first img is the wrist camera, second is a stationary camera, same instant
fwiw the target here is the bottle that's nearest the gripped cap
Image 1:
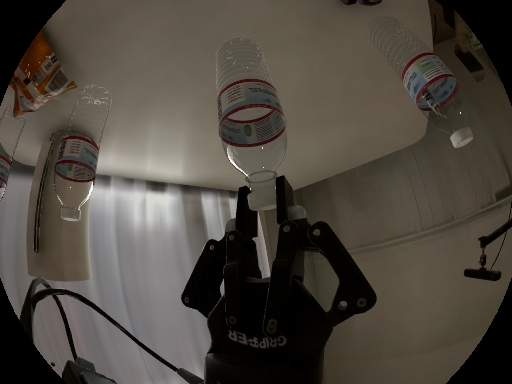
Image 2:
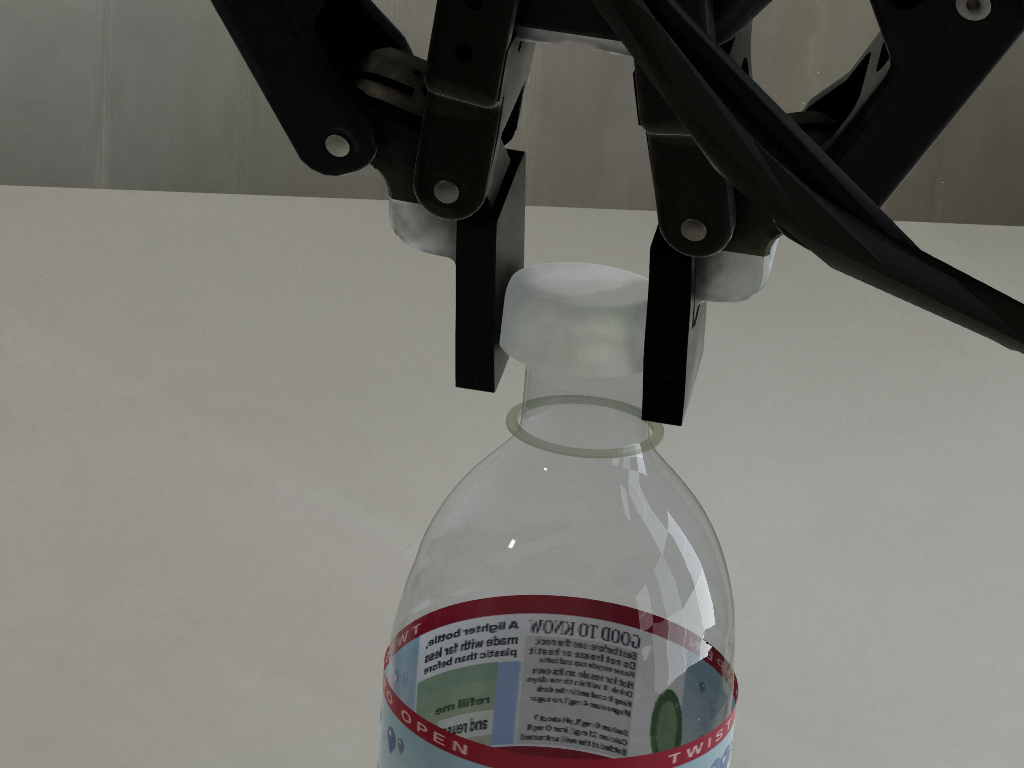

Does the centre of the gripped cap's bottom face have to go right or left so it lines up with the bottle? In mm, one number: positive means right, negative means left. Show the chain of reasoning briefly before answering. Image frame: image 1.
Leading end at (264, 193), bottle at (263, 189)
Gap along the axis ≈ 4.6 mm
Pushed straight on, it lands at (263, 187)
Its miss has a component of 0.6 px right
Scale that way ≈ 1.22 px/mm
Offset = 0.6 / 1.22 = 0.5 mm
Answer: -0.5
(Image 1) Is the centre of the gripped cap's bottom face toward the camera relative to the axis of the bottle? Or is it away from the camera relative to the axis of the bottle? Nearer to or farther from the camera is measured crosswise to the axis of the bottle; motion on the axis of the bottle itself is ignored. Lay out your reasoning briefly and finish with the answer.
Image 1: leading end at (264, 193), bottle at (263, 189)
Image 2: leading end at (579, 348), bottle at (589, 370)
Let g be the gap along the axis, d the offset away from image 1's camera, and s the offset to the right in image 1
s ≈ 0.5 mm
In image 1 it looks 3.6 mm out along the axis: 0.96 g + 0.28 d = 3.6
In image 2 it looks -2.1 mm across the axis (right is positive): 0.52 d - 0.85 s = -2.1
Solving: g = 4.7 mm, d = -3.2 mm
Answer: Toward
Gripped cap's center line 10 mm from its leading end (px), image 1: (266, 205)
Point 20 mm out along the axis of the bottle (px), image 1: (267, 212)
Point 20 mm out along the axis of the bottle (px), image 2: (599, 261)
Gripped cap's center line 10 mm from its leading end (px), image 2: (585, 294)
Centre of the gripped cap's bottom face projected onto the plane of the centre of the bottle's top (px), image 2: (577, 373)
